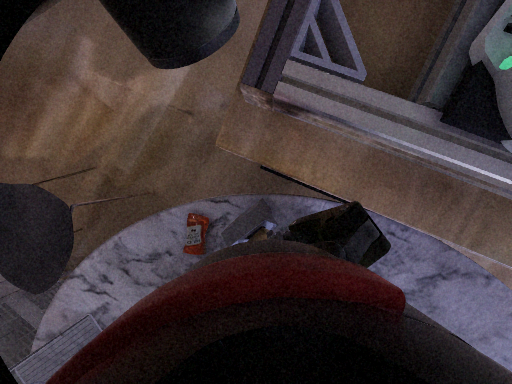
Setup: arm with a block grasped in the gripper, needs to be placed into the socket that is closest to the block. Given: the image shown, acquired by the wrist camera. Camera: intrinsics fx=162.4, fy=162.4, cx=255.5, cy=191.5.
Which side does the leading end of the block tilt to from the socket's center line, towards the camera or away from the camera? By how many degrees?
Away, 17°
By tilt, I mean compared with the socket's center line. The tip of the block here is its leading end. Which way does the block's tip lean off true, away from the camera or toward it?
Away
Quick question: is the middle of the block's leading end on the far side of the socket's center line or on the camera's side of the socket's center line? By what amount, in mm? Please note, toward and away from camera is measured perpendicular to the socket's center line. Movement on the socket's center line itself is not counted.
Hard to tell from this view: probably between 8.0 mm to the camera's side and 12.0 mm to the far side. A closer look or another angle would help.
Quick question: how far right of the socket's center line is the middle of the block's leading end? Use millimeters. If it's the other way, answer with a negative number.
1.6
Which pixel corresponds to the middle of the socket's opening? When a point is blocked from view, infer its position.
[254, 233]
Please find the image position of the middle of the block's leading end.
[258, 235]
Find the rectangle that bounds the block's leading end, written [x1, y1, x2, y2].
[246, 226, 269, 244]
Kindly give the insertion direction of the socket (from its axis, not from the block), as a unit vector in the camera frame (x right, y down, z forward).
[-0.50, -0.75, 0.43]
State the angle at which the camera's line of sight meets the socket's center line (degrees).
76°
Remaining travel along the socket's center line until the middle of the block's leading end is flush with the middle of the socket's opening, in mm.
4.7 mm
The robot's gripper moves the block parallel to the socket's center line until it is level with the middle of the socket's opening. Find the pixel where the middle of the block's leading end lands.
[256, 232]
